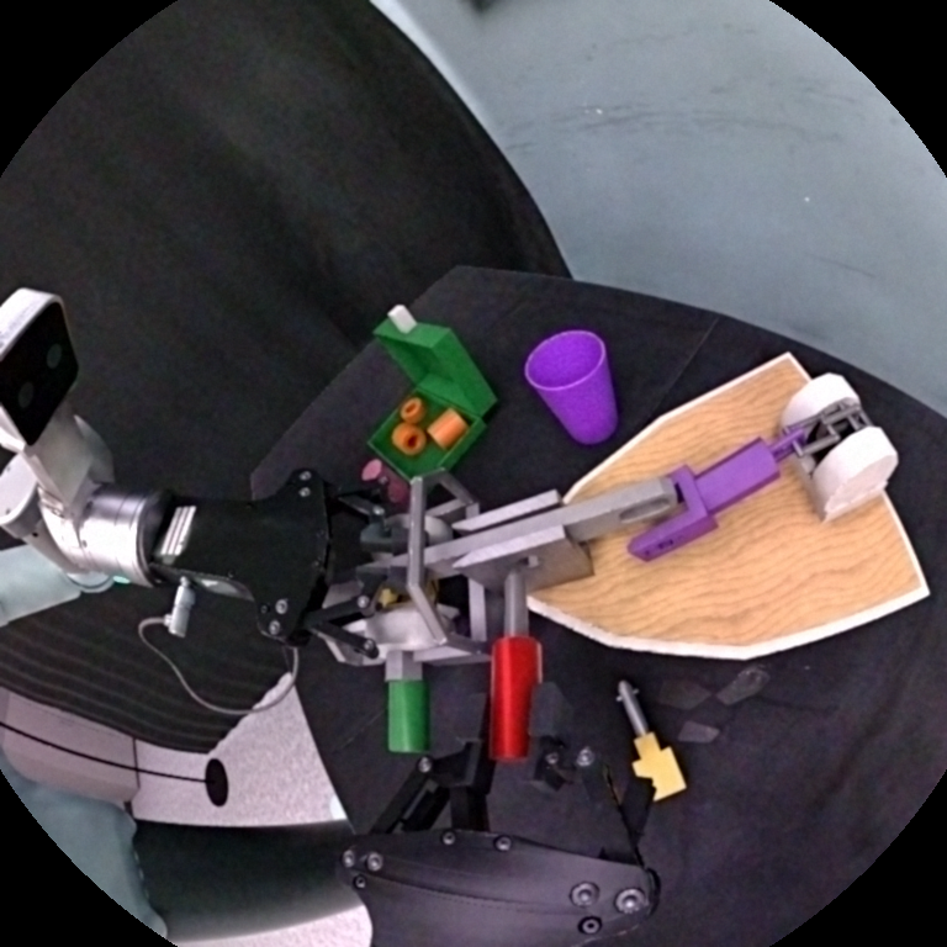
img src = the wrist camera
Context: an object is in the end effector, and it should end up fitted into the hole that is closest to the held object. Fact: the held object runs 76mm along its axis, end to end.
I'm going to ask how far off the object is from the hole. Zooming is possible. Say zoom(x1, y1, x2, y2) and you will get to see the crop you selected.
zoom(450, 520, 580, 650)
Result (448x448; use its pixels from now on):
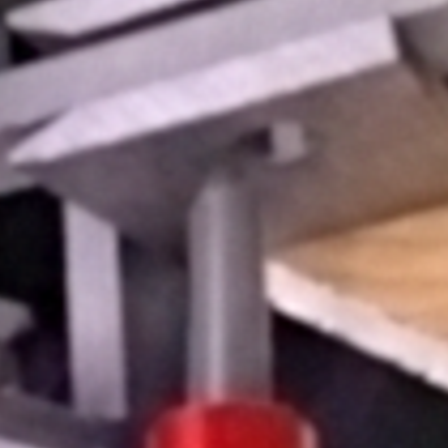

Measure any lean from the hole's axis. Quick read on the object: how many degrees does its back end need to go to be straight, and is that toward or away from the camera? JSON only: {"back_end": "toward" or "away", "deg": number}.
{"back_end": "away", "deg": 12}

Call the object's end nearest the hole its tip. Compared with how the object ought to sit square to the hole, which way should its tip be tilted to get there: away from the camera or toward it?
Toward it

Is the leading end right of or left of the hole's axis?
left

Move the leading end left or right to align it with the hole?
right

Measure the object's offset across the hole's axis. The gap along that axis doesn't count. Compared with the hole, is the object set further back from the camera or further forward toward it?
Further forward
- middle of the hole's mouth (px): (276, 143)
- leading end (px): (227, 173)
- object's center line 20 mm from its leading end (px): (229, 321)
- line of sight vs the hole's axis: 67°
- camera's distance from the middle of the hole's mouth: 16.4 cm
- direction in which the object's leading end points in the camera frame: [0.05, -0.67, 0.74]
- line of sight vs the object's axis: 56°
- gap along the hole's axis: 4.1 mm
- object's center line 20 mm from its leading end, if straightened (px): (242, 333)
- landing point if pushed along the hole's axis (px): (224, 142)
